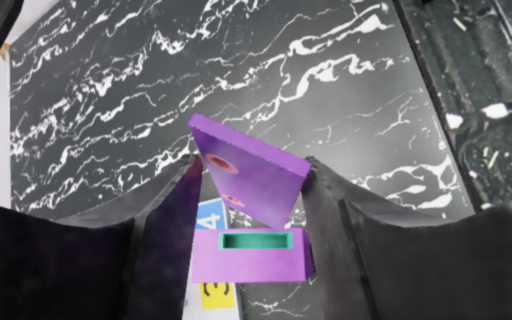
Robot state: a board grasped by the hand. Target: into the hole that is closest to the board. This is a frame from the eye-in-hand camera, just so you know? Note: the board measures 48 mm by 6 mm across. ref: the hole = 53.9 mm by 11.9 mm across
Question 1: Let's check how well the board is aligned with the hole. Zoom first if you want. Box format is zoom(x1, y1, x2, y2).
zoom(190, 130, 360, 300)
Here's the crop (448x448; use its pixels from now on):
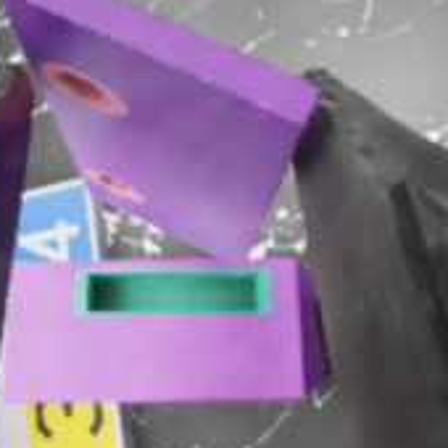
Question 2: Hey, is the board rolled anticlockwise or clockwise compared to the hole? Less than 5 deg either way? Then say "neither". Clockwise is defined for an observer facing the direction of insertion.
clockwise
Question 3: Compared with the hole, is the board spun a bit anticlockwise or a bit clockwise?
clockwise
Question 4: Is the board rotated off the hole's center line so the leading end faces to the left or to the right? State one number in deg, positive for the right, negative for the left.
0
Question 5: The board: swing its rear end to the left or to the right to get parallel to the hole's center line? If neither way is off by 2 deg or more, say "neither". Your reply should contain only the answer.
neither
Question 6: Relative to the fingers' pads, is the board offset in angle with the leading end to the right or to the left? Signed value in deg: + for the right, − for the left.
1
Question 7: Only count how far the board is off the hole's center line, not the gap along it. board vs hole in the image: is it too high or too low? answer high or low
high
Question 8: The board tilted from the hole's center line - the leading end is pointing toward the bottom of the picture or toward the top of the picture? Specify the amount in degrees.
0 deg
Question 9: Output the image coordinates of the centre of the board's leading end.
(169, 222)
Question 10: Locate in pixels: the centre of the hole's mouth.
(173, 291)
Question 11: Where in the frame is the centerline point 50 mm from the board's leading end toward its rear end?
(165, 178)
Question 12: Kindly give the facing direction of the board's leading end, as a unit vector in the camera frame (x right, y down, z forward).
[0.01, 0.36, 0.93]
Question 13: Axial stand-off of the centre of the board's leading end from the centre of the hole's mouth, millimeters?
Hard to tell when looking along the axis: about 18 to 47 mm. A look from the side would settle it.
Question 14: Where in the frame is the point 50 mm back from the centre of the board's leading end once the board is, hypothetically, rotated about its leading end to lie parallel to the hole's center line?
(166, 178)
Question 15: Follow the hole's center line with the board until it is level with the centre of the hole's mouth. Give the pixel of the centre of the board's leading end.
(170, 243)
